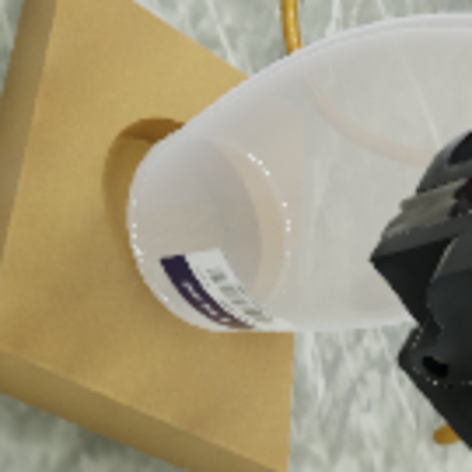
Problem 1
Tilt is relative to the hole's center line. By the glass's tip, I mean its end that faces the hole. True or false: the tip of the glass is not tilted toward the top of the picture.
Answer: False

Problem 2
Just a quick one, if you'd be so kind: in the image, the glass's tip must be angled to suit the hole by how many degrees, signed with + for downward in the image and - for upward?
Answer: +5°

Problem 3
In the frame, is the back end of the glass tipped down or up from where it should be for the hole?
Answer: down

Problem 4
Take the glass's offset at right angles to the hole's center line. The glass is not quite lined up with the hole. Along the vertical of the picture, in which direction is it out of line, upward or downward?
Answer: Downward

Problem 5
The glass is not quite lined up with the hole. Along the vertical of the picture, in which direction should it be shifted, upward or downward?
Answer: Upward

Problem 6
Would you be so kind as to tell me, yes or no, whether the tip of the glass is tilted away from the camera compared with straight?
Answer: Yes

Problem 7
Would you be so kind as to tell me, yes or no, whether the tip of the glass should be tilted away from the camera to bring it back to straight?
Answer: No

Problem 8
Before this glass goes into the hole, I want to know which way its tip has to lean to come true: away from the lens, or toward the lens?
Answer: Toward the lens

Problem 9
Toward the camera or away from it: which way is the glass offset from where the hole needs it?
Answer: Toward

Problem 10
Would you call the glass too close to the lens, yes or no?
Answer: Yes

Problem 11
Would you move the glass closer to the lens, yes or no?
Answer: No
